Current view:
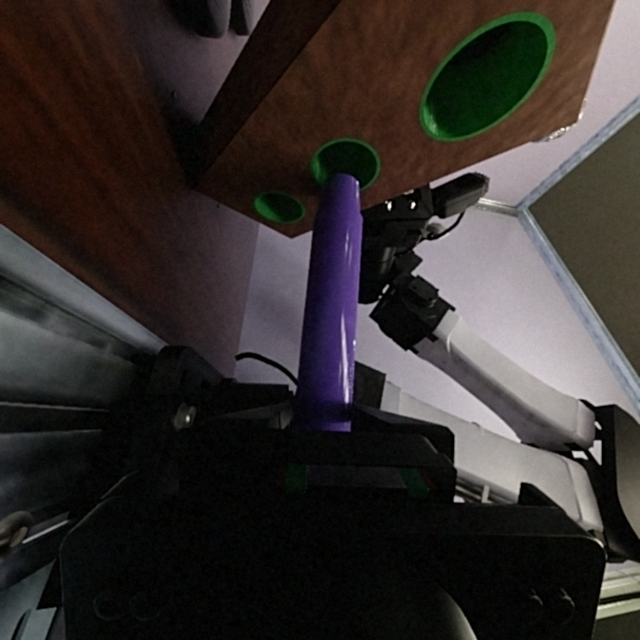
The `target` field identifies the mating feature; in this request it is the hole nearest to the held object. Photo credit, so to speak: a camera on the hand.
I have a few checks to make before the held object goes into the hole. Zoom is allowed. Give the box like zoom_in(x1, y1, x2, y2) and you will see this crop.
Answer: zoom_in(210, 110, 490, 390)
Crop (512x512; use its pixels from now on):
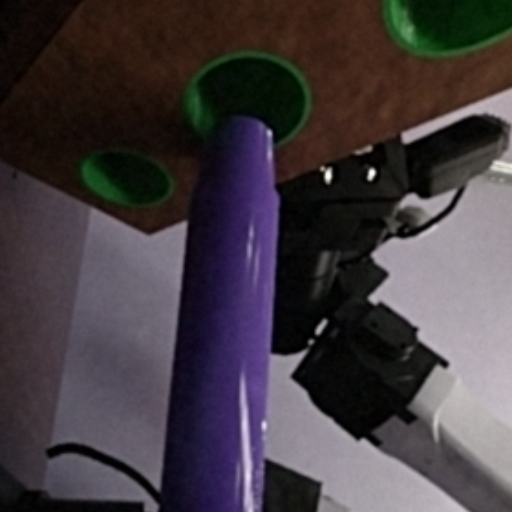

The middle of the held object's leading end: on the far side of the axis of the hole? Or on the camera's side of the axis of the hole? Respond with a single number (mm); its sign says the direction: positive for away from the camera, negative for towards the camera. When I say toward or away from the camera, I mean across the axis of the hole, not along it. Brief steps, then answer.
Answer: Leading end at [238, 139], hole at [246, 111]
Gap along the axis ≈ 0.9 mm
Pushed straight in, it lands at [238, 137]
Its miss has a component of 26.4 px away from the camera
Scale that way ≈ 2.22 px/mm
Offset = 26.4 / 2.22 = 11.9 mm
So: +11.9

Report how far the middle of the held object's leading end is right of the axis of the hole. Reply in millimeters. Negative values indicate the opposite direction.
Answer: -1.9
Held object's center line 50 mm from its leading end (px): [227, 275]
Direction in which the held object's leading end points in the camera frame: [0.08, -0.99, 0.07]
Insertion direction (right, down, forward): [0.06, -0.99, 0.08]
